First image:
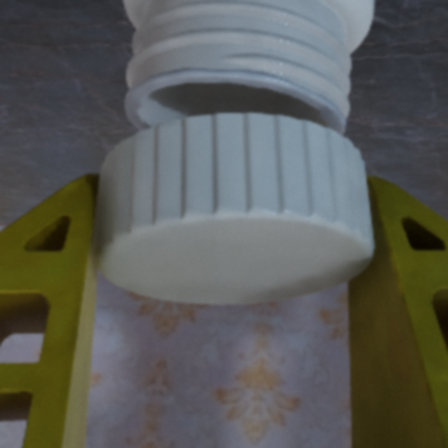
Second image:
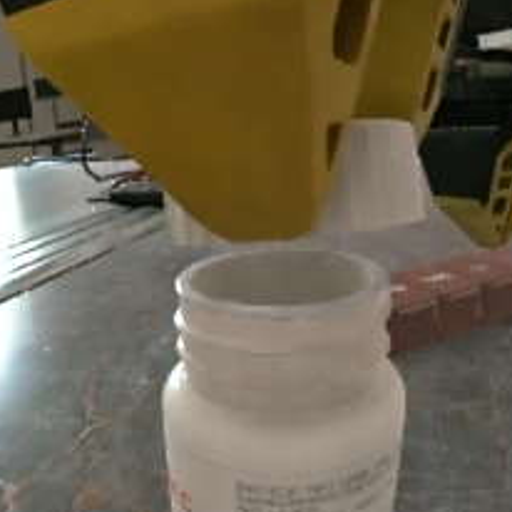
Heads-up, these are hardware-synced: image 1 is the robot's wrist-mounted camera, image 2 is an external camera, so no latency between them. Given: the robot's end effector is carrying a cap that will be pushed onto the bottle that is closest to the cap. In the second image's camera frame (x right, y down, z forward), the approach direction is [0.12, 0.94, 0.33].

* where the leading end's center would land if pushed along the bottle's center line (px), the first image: [238, 130]
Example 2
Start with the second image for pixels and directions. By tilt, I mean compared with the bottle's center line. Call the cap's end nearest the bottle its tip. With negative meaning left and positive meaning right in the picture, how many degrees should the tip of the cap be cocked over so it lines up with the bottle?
-4°
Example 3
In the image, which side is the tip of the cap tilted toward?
Right
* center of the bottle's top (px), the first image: [233, 124]
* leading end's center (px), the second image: [297, 228]
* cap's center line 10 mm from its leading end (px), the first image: [234, 236]
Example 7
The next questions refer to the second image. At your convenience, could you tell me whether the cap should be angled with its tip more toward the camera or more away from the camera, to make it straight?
Away
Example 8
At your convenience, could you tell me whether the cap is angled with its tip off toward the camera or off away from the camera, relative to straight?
Toward
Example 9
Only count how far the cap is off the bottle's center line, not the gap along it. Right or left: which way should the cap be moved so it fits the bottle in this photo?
left
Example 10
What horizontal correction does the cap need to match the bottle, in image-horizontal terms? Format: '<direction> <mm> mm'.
left 2.8 mm
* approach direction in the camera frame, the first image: [0.10, -0.88, 0.47]
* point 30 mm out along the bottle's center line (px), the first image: [210, 318]
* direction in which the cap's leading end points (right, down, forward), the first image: [-0.03, -0.83, 0.56]
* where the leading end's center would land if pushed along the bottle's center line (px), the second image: [298, 273]
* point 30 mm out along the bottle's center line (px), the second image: [270, 90]
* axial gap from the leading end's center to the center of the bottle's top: 7.7 mm
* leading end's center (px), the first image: [232, 175]
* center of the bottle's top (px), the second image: [281, 274]
